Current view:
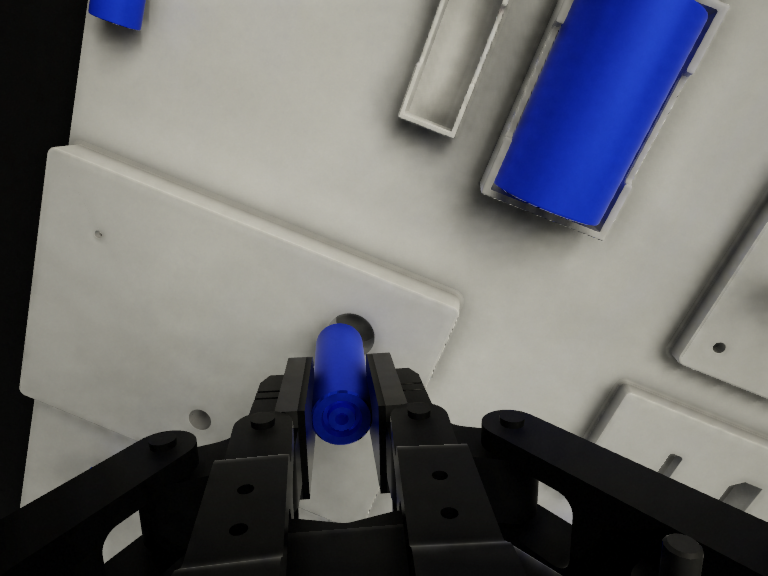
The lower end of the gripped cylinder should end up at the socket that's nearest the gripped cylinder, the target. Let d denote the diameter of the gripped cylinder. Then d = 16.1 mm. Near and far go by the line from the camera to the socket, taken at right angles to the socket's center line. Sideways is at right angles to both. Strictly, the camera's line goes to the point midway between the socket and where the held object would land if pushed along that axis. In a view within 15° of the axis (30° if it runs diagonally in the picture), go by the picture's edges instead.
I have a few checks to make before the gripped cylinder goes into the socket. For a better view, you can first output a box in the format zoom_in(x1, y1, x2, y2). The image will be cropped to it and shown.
zoom_in(260, 290, 440, 470)
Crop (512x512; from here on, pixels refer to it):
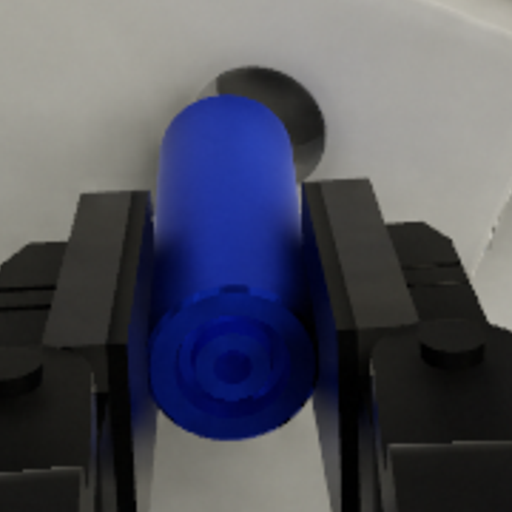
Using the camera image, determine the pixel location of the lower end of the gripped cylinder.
(225, 155)
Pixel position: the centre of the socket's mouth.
(257, 131)
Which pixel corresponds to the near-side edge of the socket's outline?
(286, 75)
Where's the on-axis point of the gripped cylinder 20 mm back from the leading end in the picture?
(228, 226)
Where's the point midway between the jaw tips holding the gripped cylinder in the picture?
(231, 304)
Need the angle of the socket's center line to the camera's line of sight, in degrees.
27
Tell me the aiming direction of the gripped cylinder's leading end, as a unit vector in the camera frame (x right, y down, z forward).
[-0.09, -0.29, 0.95]
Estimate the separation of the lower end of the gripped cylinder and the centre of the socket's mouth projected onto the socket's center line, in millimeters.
3.0
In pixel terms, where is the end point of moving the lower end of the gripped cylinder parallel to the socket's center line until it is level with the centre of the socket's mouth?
(231, 145)
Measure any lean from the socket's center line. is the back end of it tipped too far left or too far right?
right
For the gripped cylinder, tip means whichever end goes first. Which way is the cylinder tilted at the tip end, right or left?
Left
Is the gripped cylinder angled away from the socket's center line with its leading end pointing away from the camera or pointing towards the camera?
away
